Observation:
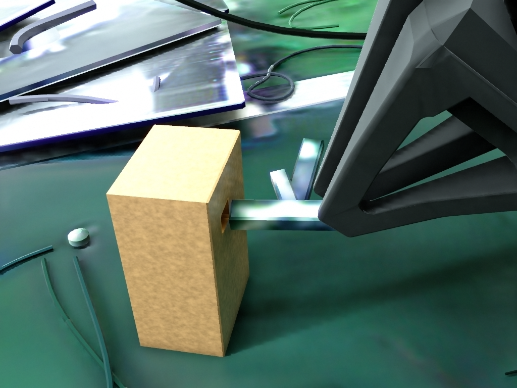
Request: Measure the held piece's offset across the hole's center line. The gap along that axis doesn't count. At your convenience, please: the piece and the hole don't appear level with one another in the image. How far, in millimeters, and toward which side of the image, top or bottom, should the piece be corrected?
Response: Toward the bottom, 0.9 mm
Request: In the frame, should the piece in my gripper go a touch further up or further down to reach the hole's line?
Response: down
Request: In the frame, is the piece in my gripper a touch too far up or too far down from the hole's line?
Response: up
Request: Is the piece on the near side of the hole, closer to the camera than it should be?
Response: No
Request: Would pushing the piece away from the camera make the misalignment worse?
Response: Yes
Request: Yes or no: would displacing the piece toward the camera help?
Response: Yes
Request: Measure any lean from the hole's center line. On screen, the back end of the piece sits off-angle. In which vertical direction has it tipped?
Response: Up
